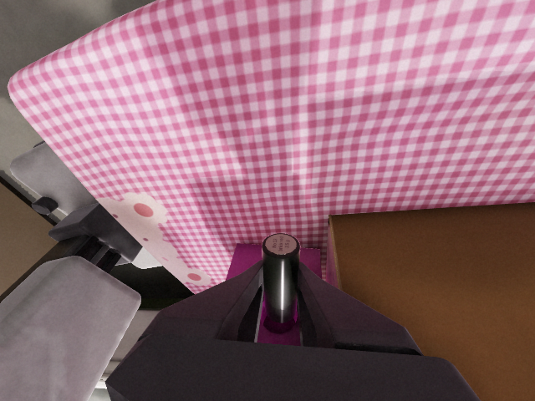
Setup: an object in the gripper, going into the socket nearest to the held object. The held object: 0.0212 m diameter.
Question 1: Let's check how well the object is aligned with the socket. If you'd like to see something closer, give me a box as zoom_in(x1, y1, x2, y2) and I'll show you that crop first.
zoom_in(220, 230, 350, 360)
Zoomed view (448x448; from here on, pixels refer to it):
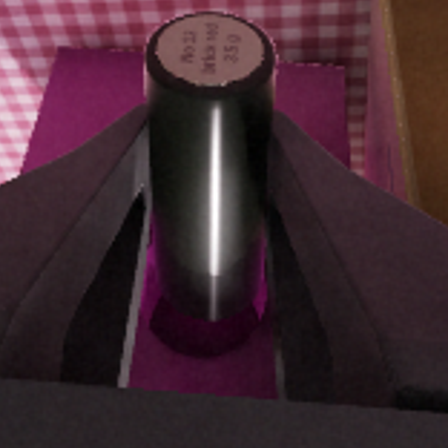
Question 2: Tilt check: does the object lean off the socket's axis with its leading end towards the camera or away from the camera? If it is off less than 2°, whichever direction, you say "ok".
Towards
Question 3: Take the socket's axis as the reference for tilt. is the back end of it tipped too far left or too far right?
right
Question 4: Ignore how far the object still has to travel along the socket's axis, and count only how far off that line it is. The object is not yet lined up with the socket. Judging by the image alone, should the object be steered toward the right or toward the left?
Toward the left
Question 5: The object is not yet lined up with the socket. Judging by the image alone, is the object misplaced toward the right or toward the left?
Toward the right
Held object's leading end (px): (208, 265)
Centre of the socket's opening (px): (201, 284)
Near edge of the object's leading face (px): (212, 320)
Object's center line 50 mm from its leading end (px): (209, 64)
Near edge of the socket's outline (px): (205, 358)
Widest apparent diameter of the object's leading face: 110 px
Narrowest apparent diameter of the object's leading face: 101 px
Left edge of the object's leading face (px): (153, 267)
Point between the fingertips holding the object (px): (209, 138)
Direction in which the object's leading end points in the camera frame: [0.03, 0.89, 0.46]
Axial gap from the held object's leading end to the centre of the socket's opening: 9.1 mm
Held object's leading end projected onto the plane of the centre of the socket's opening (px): (209, 284)
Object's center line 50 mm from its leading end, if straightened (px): (200, 121)
